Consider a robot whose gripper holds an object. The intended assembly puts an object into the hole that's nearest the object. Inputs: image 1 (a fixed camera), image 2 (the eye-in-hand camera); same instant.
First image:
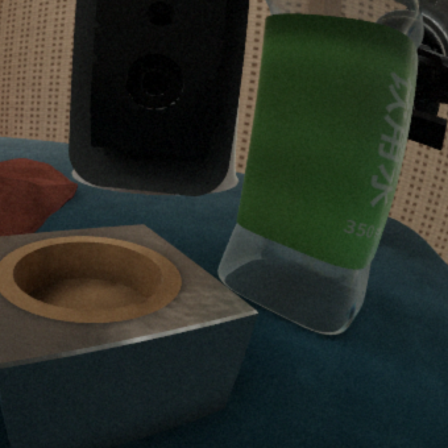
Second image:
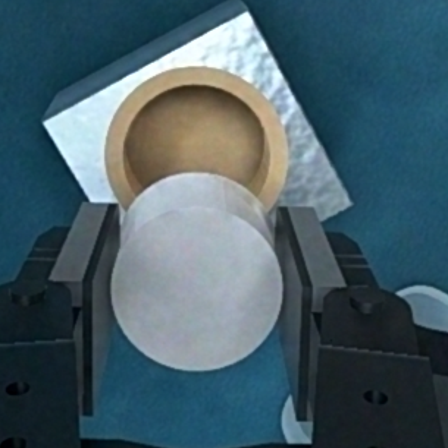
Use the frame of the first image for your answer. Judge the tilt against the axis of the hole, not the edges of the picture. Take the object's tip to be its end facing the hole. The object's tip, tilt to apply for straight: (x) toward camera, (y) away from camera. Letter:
x
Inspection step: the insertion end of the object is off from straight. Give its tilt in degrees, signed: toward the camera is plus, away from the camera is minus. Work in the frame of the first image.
-3°
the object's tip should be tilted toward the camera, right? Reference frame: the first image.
yes
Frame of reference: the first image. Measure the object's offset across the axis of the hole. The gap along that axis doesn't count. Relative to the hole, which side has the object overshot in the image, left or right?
Right
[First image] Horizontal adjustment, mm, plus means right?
-12 mm
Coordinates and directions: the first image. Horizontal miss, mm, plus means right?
12 mm
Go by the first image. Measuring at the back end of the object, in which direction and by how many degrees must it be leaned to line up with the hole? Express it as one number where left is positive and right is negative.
-4°
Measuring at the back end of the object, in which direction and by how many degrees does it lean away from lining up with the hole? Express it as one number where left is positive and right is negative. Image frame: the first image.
+4°
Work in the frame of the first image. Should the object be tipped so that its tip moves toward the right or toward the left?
Its tip should move toward the left.
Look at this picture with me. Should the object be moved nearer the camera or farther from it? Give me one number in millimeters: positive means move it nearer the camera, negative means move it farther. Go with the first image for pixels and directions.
-1 mm
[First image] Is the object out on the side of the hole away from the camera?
No
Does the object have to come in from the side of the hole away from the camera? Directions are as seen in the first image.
No
